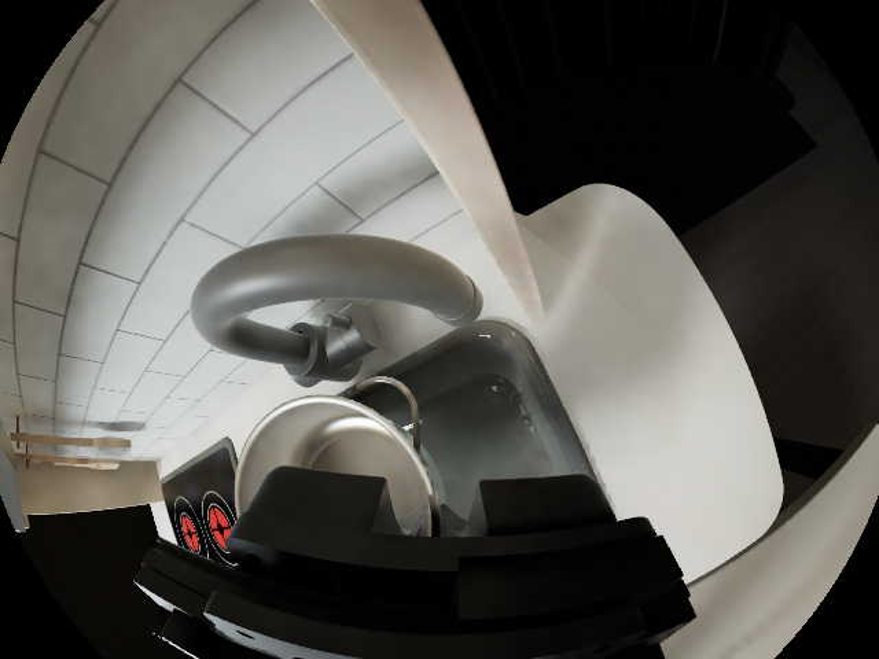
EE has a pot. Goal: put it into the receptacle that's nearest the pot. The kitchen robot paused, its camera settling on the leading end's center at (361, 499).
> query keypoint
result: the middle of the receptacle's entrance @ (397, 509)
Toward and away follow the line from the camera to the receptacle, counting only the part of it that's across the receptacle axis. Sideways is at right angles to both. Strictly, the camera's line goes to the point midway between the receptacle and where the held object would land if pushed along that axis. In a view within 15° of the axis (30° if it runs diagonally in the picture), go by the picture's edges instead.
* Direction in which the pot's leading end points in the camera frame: [0.20, 0.33, 0.92]
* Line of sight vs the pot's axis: 27°
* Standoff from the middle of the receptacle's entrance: 16.6 mm
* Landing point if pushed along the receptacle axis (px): (375, 493)
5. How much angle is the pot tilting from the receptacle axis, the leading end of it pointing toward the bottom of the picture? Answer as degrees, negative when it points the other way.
1
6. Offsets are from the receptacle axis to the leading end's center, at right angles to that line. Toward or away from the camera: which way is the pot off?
Away from the camera
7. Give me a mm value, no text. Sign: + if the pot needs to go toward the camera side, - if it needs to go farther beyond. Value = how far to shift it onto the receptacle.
8.9
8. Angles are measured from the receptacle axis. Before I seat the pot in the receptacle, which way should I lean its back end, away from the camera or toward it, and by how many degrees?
Away from the camera, by 13 degrees.
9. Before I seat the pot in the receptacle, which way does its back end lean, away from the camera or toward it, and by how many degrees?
Toward the camera, by 13 degrees.
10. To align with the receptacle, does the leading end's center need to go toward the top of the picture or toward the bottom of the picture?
Down
